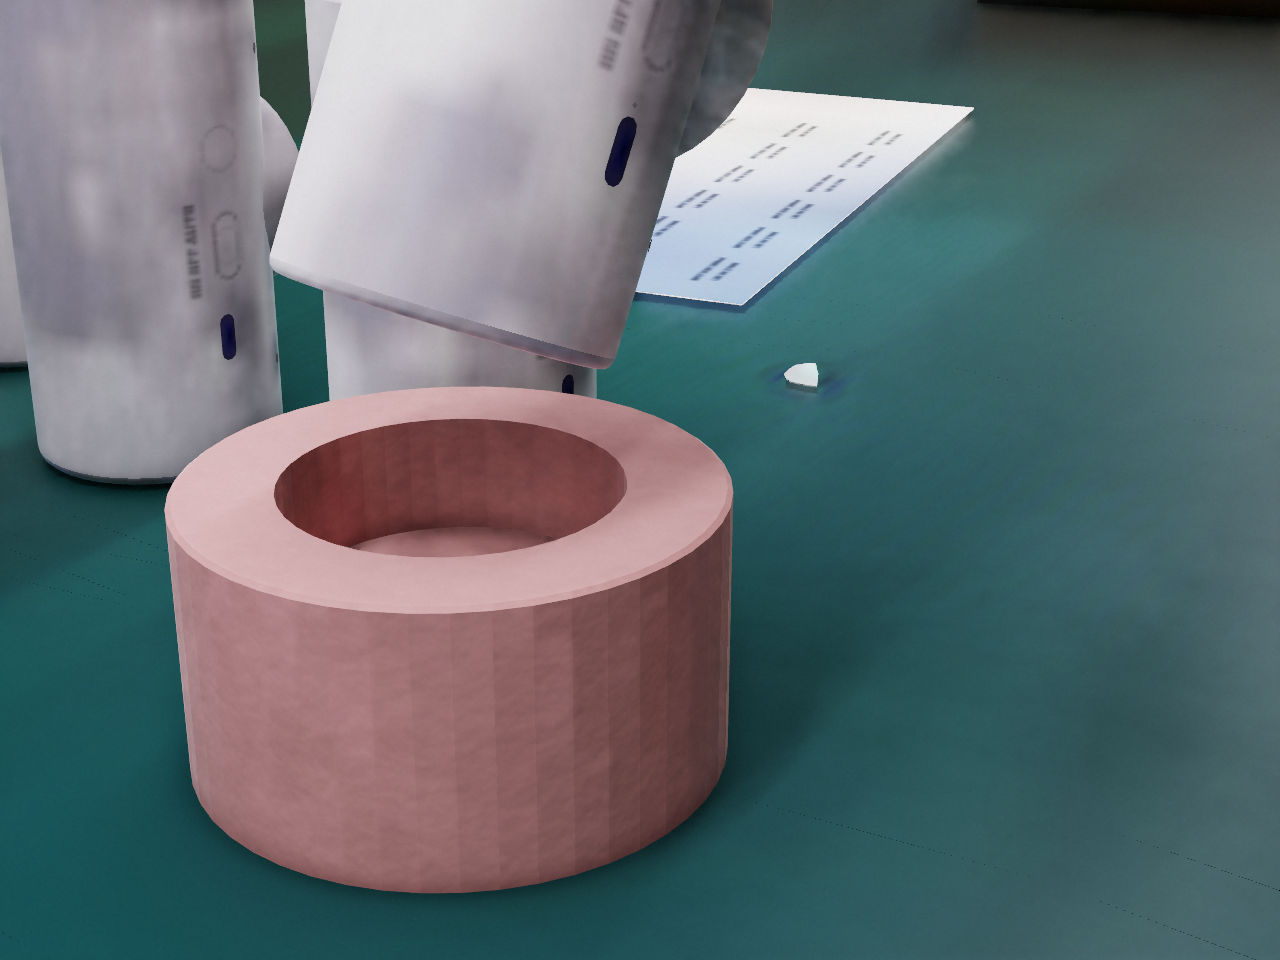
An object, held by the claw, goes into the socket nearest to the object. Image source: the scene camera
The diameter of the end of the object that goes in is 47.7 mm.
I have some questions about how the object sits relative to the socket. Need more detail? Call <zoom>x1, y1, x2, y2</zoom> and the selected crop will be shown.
<zoom>180, 0, 970, 790</zoom>
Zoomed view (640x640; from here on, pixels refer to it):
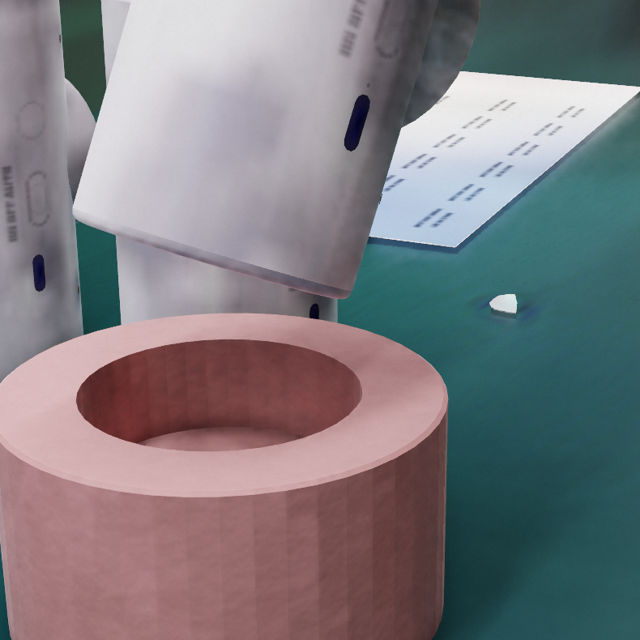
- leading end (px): (211, 260)
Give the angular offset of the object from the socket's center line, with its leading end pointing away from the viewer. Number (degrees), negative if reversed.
-17
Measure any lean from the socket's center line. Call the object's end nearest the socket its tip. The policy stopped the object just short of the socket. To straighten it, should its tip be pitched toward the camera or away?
Its tip should be pitched away from the camera.
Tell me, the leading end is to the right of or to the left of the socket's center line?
left
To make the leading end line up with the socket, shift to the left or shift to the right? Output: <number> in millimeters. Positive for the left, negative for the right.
-0.7
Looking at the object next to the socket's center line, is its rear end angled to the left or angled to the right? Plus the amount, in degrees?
right, 18°
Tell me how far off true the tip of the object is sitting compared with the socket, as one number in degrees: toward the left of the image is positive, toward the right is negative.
18°
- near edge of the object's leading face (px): (225, 269)
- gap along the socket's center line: 23.6 mm
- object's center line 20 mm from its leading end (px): (245, 143)
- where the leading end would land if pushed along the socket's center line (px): (216, 391)
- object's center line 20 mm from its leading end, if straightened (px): (206, 141)
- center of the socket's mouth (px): (220, 390)
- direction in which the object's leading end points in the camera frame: [-0.29, 0.95, 0.08]
